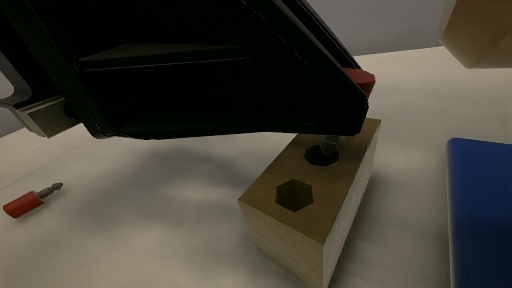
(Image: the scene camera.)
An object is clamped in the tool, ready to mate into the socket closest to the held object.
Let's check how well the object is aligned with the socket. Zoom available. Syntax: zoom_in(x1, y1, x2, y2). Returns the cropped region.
zoom_in(250, 70, 400, 220)
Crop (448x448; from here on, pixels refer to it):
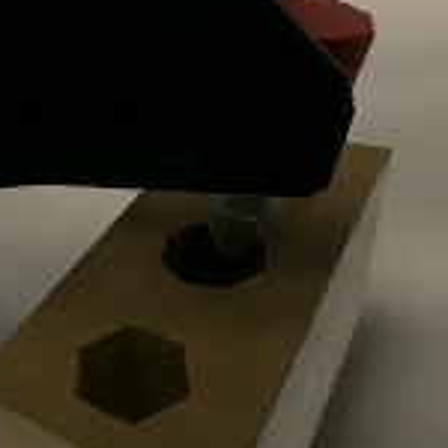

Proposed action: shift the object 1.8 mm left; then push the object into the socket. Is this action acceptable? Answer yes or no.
No. Swing the object's upper end 13° left, pivoting on its bottom. Then make that move, and push it straight in.
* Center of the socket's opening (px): (212, 253)
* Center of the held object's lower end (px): (226, 250)
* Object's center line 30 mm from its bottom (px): (302, 27)
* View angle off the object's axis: 51°
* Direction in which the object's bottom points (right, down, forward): [-0.02, 0.77, 0.64]

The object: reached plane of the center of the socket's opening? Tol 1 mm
Yes
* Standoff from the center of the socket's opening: 0.8 mm
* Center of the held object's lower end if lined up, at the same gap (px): (212, 248)
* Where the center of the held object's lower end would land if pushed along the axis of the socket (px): (226, 255)
